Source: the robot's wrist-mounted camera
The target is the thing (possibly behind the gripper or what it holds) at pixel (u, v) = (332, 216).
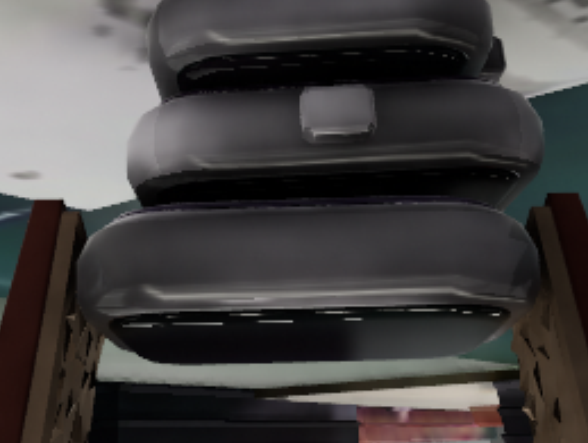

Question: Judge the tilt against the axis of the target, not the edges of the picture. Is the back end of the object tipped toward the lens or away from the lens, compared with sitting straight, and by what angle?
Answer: Toward the lens, 2°

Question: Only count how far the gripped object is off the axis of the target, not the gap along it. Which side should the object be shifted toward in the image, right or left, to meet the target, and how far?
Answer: Right, 4 mm

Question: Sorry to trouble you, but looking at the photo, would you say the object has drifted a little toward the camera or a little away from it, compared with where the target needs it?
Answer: toward

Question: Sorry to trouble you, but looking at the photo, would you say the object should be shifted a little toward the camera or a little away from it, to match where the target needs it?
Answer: away

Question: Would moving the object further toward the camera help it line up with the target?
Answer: No
